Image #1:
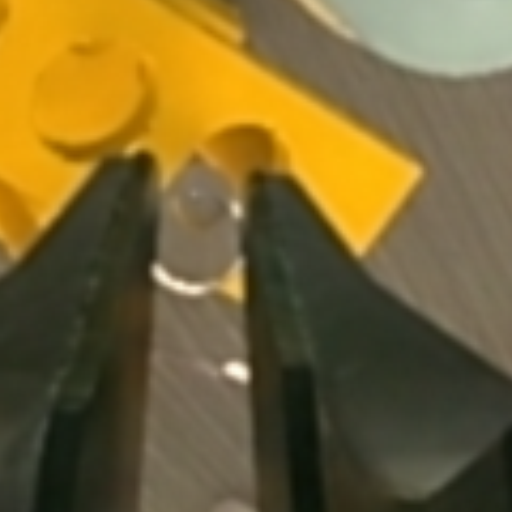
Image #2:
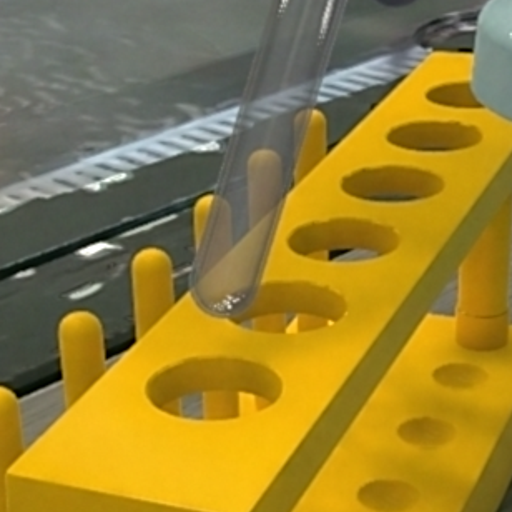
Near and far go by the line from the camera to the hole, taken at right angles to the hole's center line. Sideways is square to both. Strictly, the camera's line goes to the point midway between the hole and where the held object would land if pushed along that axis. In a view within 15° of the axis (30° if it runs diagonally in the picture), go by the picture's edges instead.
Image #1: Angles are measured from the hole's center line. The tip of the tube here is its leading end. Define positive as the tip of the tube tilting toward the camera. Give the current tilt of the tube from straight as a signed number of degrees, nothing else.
-34.6
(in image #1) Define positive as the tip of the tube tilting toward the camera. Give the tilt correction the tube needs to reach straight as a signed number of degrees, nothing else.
34.6
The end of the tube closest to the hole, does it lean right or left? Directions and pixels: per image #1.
It leans right.
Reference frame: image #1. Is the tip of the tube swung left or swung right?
It's swung right.
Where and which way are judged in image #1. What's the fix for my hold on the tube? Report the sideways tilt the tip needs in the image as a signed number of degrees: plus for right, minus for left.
-1.9°
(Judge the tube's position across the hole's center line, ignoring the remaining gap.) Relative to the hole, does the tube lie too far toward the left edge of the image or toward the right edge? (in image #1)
It lies too far toward the left edge.
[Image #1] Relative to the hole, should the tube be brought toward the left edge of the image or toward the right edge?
It should be brought toward the right edge.
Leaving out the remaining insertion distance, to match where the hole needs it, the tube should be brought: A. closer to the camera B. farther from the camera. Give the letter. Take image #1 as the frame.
B
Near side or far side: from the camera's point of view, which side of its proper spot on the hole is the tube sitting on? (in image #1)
Near side
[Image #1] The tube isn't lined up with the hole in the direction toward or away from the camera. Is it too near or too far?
Too near
